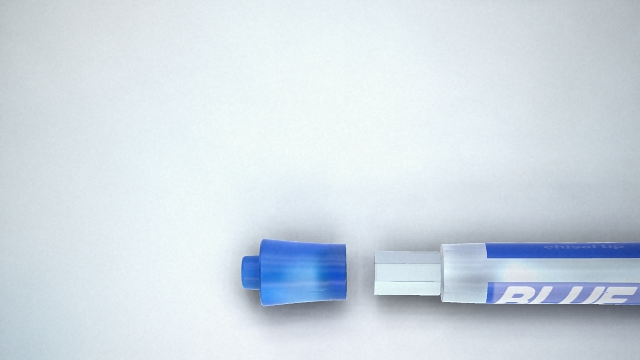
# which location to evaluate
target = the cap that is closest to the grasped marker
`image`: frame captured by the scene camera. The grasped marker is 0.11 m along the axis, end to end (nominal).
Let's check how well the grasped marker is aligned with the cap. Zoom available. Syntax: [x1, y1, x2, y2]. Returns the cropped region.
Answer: [290, 120, 530, 360]
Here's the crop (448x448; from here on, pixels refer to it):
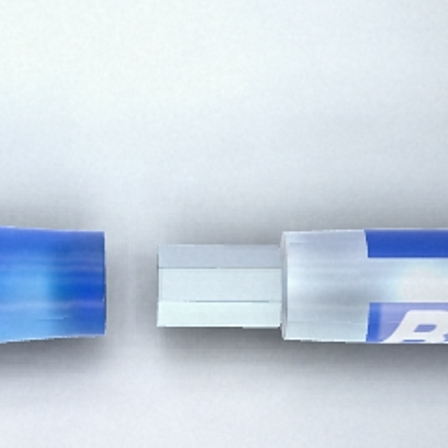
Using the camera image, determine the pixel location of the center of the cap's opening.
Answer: (104, 283)
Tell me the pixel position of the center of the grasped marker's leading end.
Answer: (157, 285)
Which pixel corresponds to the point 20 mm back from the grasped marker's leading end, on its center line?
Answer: (291, 286)
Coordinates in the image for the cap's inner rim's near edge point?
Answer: (104, 283)
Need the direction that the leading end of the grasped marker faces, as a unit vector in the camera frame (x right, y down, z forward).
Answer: [-1.00, 0.00, 0.04]
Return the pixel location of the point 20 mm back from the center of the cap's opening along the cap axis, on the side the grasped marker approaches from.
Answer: (238, 282)
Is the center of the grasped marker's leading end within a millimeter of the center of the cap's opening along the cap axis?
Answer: No
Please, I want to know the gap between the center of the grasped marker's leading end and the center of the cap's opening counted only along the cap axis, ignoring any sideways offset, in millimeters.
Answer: 7.9
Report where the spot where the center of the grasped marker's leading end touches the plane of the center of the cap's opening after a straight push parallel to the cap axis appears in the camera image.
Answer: (104, 286)
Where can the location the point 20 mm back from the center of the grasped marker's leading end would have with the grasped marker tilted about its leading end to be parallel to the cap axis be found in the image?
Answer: (291, 284)
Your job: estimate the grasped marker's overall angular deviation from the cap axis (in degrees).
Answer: 1
